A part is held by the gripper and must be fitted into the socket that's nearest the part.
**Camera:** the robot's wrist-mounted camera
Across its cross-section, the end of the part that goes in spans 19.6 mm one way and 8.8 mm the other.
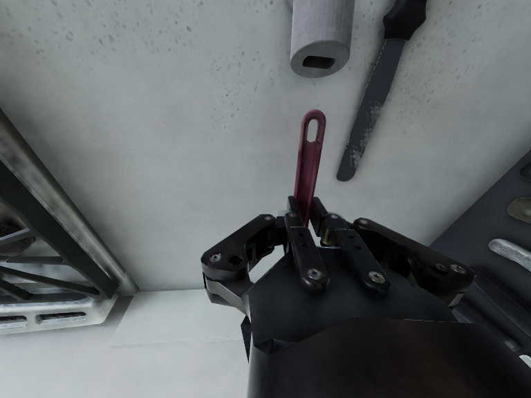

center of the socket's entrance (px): x=318, y=62
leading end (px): x=315, y=109
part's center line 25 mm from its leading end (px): x=310, y=142
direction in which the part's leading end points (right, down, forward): [0.03, -0.92, -0.38]
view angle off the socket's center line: 60°
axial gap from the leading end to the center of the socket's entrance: 33.3 mm
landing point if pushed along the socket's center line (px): x=318, y=62

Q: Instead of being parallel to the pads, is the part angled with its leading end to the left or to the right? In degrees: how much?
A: 0°

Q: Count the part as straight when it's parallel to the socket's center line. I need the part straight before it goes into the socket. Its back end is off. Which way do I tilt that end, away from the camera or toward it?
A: Toward the camera.

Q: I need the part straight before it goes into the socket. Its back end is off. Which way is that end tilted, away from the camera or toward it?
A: Away from the camera.

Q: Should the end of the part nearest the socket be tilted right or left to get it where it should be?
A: left

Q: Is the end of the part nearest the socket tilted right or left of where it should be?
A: right

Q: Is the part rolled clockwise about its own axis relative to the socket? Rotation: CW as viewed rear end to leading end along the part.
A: no
